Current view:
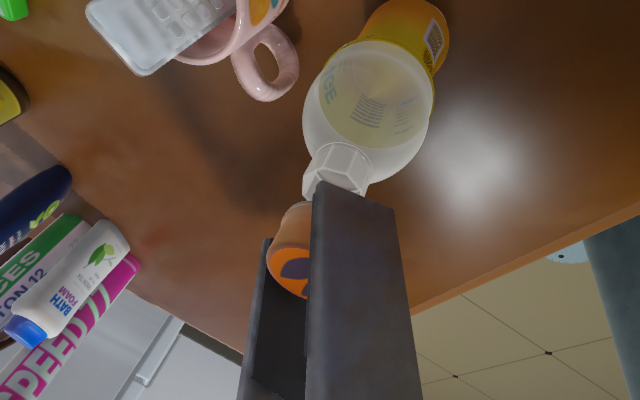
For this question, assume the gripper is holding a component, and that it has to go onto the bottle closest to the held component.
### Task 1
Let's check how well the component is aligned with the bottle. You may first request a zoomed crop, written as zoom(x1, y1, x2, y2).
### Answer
zoom(240, 120, 410, 290)
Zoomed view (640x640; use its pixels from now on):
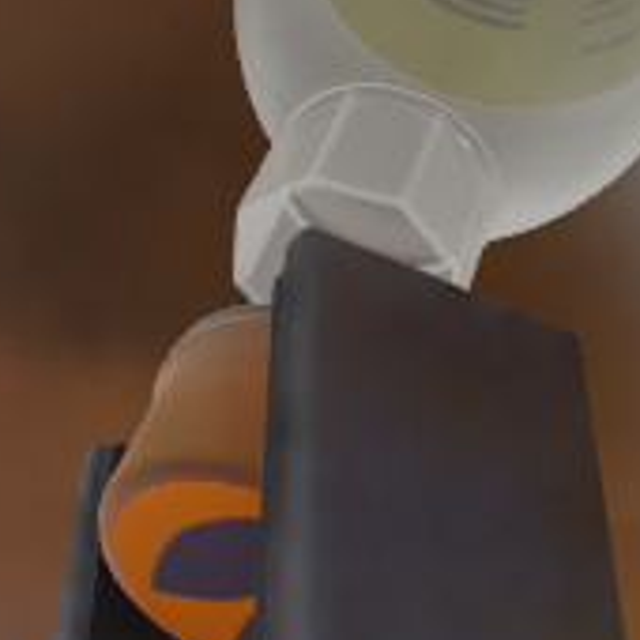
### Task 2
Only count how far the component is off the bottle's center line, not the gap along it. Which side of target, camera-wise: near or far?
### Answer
Near.
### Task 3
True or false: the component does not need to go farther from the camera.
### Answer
False
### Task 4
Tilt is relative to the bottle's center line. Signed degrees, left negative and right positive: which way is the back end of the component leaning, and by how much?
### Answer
-3°
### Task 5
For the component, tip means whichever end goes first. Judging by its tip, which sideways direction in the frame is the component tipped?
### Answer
Right
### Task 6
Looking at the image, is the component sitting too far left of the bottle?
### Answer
No
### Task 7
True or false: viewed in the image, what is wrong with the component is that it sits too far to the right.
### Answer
True
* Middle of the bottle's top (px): (345, 277)
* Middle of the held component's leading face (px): (322, 430)
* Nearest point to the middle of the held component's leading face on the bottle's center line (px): (279, 435)
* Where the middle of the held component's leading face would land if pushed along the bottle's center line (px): (384, 270)
